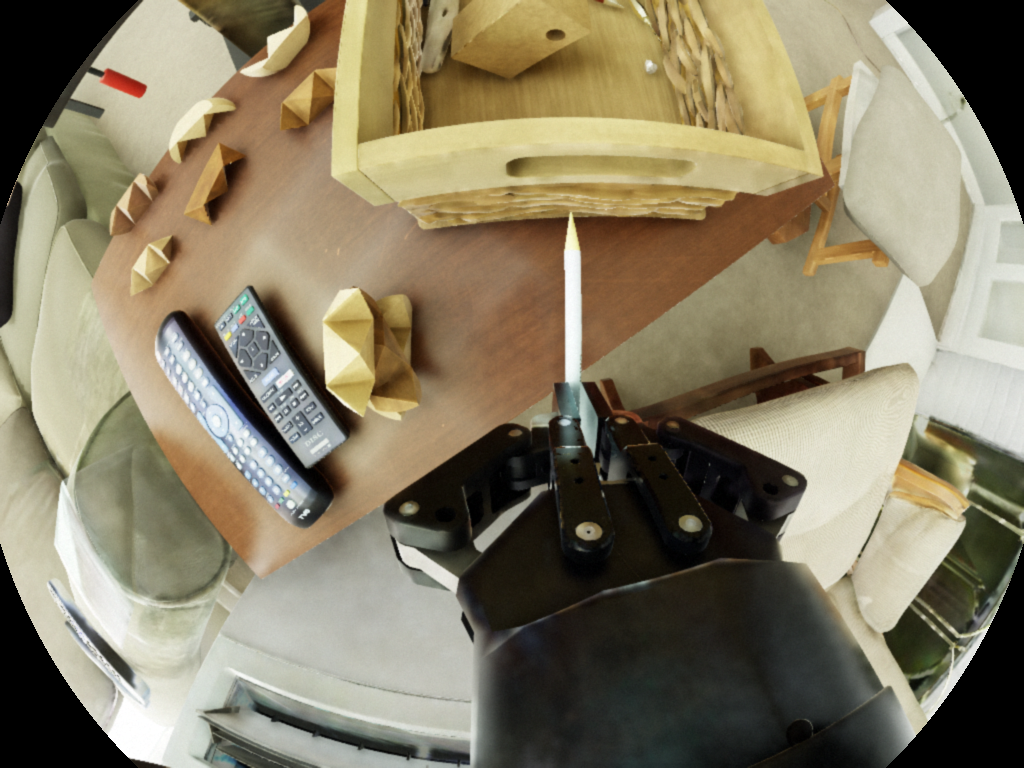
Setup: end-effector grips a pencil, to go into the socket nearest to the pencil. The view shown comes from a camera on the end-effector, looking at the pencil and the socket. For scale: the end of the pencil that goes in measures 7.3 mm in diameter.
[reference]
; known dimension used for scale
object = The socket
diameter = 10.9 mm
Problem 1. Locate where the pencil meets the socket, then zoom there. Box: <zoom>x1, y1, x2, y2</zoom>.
<zoom>380, 0, 690, 310</zoom>
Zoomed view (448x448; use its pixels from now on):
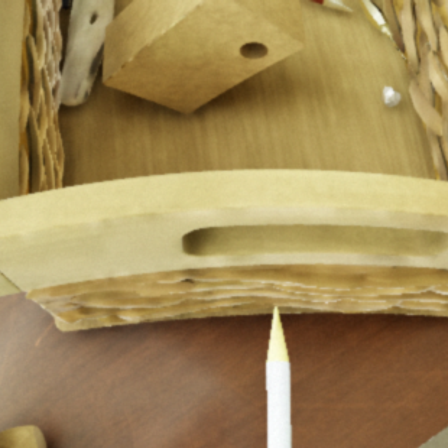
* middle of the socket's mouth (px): x=253, y=50
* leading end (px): x=276, y=306
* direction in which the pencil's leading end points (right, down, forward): [-0.02, -0.98, -0.20]
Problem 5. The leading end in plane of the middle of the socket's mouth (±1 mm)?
no
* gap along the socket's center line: 110.7 mm
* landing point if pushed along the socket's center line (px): x=258, y=51
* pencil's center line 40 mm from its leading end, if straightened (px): x=278, y=427
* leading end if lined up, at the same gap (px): x=270, y=306
